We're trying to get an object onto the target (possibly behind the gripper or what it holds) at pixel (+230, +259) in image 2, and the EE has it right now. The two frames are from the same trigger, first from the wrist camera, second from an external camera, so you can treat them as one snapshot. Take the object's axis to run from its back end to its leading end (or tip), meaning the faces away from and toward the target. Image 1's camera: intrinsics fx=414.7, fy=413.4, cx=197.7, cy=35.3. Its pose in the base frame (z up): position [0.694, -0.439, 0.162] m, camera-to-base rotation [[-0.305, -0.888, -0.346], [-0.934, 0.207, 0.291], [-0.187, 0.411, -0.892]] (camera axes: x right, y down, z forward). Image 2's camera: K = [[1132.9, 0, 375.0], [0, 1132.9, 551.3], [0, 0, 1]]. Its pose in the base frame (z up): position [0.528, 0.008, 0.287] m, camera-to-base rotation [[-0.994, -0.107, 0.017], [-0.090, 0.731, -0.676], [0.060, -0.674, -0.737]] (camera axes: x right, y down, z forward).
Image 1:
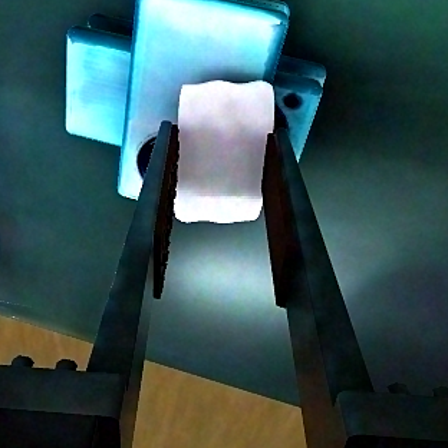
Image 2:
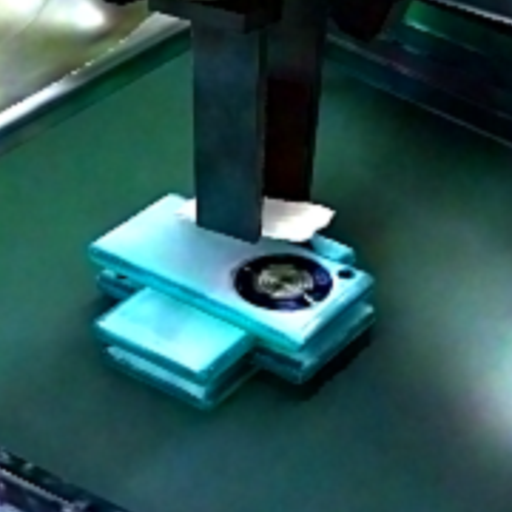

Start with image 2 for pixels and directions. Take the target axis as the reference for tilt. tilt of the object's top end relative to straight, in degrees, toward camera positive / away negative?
-11°
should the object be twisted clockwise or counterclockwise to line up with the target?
clockwise
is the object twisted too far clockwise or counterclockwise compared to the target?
counterclockwise
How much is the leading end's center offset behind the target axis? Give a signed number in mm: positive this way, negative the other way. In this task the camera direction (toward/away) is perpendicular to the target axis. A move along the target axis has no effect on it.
11.7
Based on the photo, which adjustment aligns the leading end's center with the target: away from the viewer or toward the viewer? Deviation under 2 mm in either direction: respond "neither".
Toward
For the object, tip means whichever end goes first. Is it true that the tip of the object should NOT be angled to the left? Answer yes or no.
no
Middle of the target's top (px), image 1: [189, 122]
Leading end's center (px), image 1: [223, 152]
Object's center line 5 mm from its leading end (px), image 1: [223, 160]
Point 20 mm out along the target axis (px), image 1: [177, 155]
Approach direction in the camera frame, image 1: [0.19, -0.41, 0.89]
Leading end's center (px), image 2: [255, 218]
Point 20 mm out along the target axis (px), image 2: [228, 214]
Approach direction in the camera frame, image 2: [-0.06, 0.67, 0.74]
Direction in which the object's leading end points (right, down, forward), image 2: [-0.01, 0.80, 0.60]
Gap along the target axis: 11.0 mm
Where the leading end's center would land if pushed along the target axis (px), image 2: [256, 242]
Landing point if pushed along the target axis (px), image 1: [226, 134]
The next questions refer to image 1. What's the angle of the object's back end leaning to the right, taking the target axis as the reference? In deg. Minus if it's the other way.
7
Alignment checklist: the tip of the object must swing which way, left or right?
right
